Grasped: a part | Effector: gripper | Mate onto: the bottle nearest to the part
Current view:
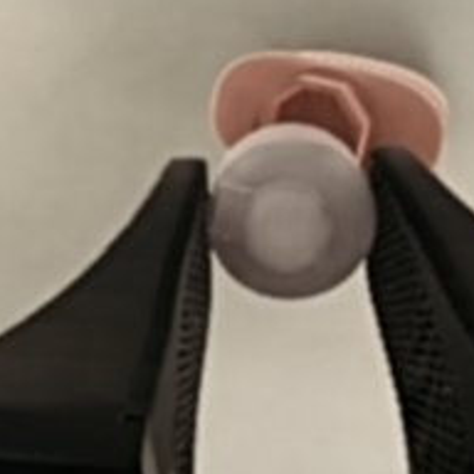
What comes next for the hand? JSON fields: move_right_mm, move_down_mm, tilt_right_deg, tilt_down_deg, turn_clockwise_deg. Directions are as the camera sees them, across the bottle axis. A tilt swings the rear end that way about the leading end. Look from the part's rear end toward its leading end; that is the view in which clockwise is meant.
{"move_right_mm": 1.8, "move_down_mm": -9.9, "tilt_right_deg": -13, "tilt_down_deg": -5, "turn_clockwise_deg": 0}
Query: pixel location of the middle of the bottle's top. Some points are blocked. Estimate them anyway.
(305, 135)
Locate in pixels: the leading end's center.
(289, 197)
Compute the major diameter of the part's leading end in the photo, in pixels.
153 px
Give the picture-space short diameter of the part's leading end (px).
146 px
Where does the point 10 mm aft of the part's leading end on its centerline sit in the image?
(290, 215)
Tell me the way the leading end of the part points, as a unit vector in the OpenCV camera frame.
[0.05, -0.08, 1.00]
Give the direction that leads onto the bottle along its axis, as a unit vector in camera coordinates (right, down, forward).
[0.26, 0.01, 0.97]
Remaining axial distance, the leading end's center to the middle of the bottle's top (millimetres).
Unclear when looking along the axis: roughly 0 to 13 mm. A look from the side would settle it.
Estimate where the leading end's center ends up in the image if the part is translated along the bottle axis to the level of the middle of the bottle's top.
(294, 192)
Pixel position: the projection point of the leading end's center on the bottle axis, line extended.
(300, 138)
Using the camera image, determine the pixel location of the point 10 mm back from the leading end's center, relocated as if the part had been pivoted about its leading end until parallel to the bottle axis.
(276, 209)
